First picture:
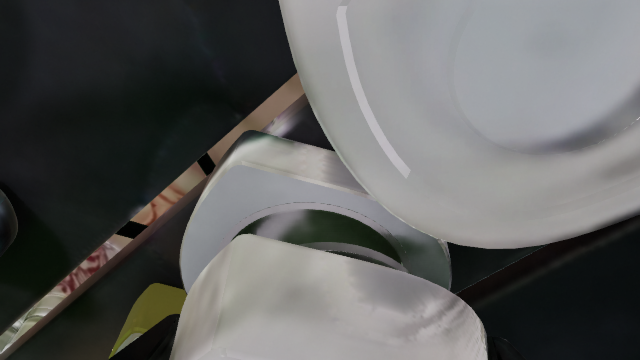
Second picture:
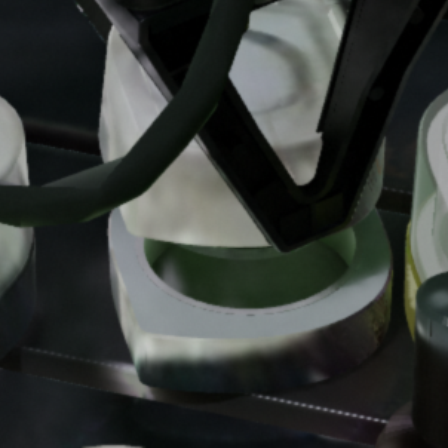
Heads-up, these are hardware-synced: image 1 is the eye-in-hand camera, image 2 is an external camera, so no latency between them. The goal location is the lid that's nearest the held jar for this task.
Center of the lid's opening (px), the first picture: (312, 282)
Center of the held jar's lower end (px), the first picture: (332, 305)
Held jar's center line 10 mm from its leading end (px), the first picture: (329, 350)
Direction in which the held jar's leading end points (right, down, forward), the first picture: [0.08, -0.63, 0.77]
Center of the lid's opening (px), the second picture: (249, 241)
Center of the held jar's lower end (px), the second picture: (236, 201)
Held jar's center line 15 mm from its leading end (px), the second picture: (241, 132)
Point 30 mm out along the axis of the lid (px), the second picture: (249, 105)
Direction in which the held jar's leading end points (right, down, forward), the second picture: [-0.07, 0.83, 0.55]
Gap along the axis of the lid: 6.1 mm
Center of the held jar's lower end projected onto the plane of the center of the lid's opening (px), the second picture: (236, 228)
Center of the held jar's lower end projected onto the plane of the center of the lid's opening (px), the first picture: (334, 283)
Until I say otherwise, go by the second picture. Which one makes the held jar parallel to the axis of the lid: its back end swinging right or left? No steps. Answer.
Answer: Left
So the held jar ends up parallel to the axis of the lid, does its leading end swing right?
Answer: Yes
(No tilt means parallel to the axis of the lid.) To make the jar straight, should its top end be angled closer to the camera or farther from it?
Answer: It should be angled closer to the camera.
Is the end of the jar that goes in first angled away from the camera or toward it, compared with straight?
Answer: toward
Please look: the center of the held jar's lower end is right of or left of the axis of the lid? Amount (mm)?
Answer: 2.4 mm left
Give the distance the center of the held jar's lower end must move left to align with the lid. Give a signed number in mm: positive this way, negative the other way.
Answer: -2.4
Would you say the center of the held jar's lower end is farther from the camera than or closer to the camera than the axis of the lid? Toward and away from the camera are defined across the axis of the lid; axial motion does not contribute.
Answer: Farther
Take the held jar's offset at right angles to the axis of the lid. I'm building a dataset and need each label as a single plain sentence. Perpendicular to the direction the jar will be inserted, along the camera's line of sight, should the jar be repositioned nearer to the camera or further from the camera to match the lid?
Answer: It should be repositioned nearer to the camera.
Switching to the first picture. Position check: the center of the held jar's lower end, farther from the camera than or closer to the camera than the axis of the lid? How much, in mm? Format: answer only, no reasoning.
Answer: 0.6 mm closer
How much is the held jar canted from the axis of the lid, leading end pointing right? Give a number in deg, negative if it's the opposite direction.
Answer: 0
